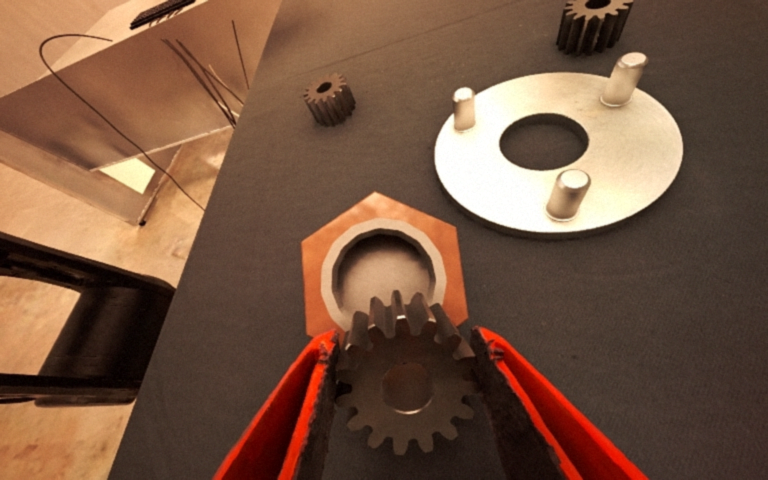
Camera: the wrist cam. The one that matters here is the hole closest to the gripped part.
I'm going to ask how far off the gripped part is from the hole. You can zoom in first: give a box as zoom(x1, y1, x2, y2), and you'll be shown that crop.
zoom(210, 70, 620, 480)
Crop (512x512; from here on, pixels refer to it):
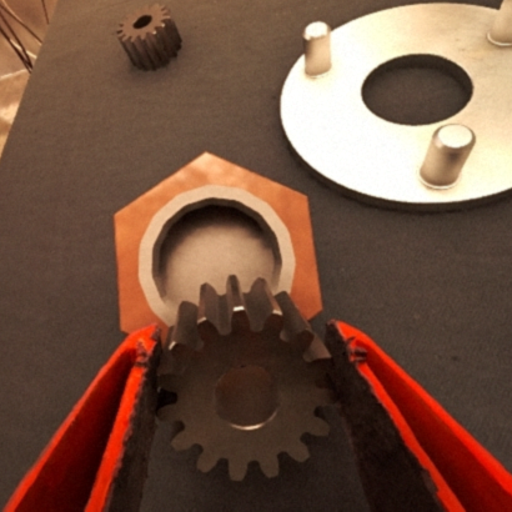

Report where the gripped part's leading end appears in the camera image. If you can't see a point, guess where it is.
(238, 343)

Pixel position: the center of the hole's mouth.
(216, 261)

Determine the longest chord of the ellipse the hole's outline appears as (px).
132 px

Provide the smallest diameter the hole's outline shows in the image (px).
130 px

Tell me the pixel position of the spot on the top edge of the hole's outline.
(216, 197)

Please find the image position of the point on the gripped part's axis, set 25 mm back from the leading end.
(247, 395)

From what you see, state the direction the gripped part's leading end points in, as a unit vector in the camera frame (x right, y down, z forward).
[-0.02, -0.11, 0.99]

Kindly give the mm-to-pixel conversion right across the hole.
3.0

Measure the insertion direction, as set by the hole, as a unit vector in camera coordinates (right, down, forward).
[-0.01, 0.14, 0.99]

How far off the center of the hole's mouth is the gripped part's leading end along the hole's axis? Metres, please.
Hard to tell from nearly end-on: probably 0.0050 to 0.0180 m. A look from the side would help.

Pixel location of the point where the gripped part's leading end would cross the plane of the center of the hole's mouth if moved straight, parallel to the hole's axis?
(236, 338)

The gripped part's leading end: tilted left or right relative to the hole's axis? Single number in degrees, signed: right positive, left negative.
0

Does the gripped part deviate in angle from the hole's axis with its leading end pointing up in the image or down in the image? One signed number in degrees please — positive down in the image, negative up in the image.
-14

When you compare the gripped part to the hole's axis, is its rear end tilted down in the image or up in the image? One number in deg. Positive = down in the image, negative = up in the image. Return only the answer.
14

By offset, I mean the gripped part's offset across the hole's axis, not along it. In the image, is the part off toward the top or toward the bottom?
Bottom

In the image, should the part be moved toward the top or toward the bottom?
Top

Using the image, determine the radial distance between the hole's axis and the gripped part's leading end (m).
0.0249 m
